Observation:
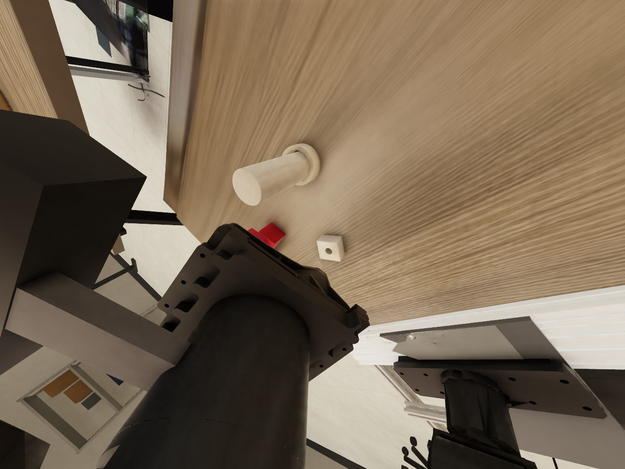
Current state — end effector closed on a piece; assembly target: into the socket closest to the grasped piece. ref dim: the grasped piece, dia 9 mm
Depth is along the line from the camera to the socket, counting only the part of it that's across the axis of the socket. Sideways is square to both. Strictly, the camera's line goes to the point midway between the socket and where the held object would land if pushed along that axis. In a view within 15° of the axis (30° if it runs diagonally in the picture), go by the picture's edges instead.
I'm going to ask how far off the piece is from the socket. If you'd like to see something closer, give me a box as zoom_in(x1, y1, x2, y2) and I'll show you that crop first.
zoom_in(290, 220, 390, 320)
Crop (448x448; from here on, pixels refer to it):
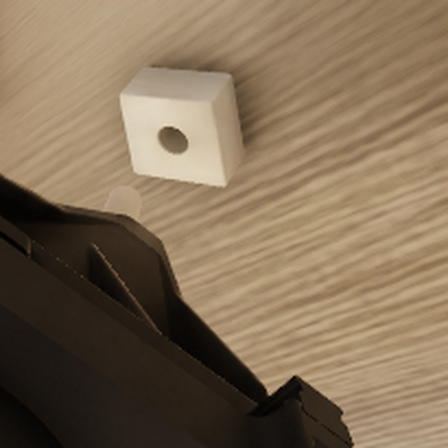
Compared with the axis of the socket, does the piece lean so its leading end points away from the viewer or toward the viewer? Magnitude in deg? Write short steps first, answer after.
If it were straight, the piece would be seen about 49° from end-on
It's seen about 25° from end-on
Its back end leans 49 - 25 = 24° toward the viewer, so its leading end points away from the viewer
Answer: 24° away
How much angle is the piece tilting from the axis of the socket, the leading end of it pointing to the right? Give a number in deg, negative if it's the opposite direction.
-8
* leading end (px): [125, 200]
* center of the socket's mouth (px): [172, 141]
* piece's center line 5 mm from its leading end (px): [122, 208]
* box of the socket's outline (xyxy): [157, 127, 187, 154]
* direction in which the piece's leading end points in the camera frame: [0.16, -0.25, 0.95]
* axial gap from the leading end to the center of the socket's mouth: 26.3 mm
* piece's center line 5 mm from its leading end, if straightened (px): [116, 212]
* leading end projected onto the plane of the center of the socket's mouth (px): [165, 145]
